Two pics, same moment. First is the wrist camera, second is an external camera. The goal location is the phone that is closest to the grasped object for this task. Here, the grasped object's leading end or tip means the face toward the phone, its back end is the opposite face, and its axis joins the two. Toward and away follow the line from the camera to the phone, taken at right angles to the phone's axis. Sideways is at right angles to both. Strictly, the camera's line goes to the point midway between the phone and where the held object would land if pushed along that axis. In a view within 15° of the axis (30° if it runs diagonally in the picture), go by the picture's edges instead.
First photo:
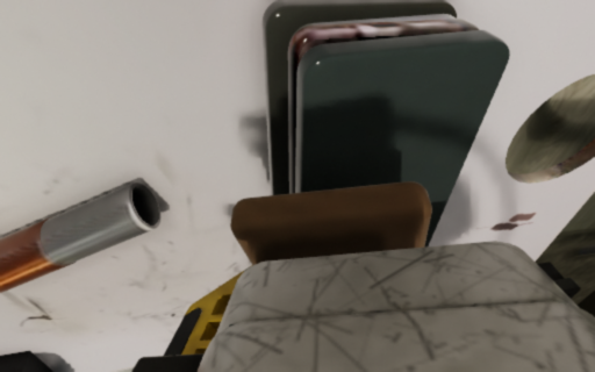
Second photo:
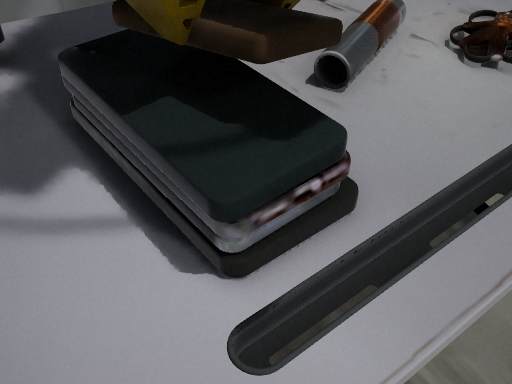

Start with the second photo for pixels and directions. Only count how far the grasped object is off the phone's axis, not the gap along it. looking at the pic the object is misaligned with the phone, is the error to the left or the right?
to the right

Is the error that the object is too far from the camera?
Yes

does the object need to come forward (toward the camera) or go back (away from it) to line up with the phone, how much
forward, 15.0 mm

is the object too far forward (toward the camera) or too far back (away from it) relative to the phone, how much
too far back, 15.0 mm

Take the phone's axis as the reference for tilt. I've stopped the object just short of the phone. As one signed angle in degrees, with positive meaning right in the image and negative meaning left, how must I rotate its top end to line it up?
-4°

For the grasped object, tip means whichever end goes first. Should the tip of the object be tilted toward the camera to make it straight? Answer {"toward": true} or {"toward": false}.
{"toward": false}

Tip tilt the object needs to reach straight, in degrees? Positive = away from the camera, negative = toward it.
+13°
